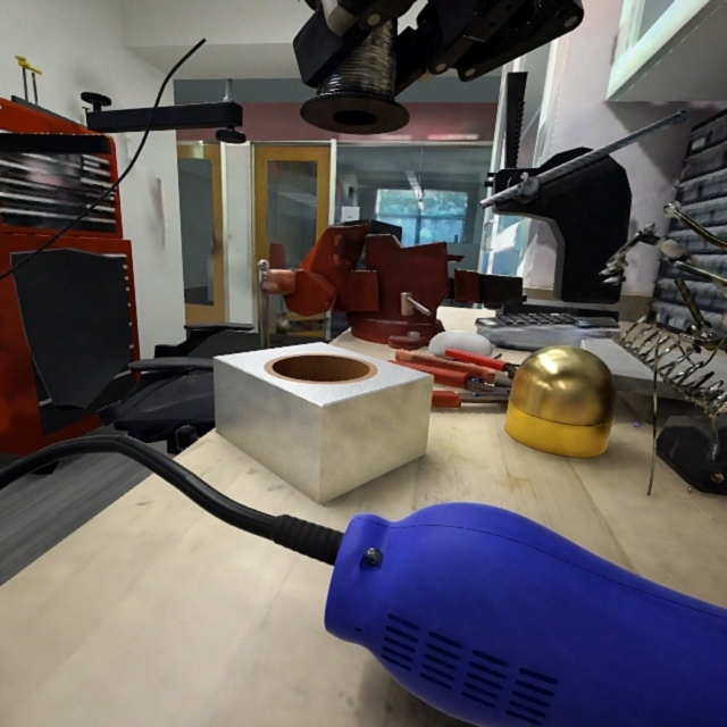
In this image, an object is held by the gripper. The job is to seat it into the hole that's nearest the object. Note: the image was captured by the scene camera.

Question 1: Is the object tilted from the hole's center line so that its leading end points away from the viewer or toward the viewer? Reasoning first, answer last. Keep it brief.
Leading end at [354, 118]
30 mm back along its center line: [357, 50]
If it were straight, that would be at [358, 49]
The difference has a component of 0.8 px away from the viewer
At about 0.95 px/mm, that's 0.8 / 0.95 = 0.8 mm
Its rear end leans asin(0.8 / 30) = 2° that way, so its leading end points toward the viewer
So: Toward
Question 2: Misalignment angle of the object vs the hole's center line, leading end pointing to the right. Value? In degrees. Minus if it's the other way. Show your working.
Leading end at [354, 118]
30 mm back along its center line: [357, 50]
If it were straight, that would be at [358, 49]
The difference has a component of 0.8 px to the left
At about 2.06 px/mm, that's 0.8 / 2.06 = 0.4 mm
Its rear end leans asin(0.4 / 30) = 1° that way, so its leading end points to the right
So: 1
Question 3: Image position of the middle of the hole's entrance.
[321, 367]
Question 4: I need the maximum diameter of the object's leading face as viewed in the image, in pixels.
110
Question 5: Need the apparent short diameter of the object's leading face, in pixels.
37
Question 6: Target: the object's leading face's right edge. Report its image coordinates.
[409, 122]
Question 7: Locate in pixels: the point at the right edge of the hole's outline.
[370, 368]
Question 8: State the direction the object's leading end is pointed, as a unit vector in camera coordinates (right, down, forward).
[-0.04, 0.97, 0.23]
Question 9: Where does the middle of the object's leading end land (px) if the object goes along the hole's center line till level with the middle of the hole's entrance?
[342, 370]
